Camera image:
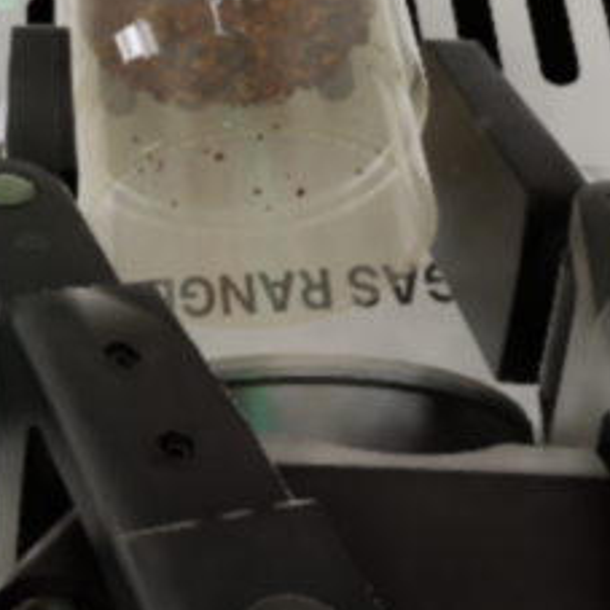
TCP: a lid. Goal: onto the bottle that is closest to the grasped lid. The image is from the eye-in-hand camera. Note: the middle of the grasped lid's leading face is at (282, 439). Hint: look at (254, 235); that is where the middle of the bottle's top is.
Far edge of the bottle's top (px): (266, 331)
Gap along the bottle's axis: 22.9 mm
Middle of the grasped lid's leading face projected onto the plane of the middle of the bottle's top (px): (256, 235)
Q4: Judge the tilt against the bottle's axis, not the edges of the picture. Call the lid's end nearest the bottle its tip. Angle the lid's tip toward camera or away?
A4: away
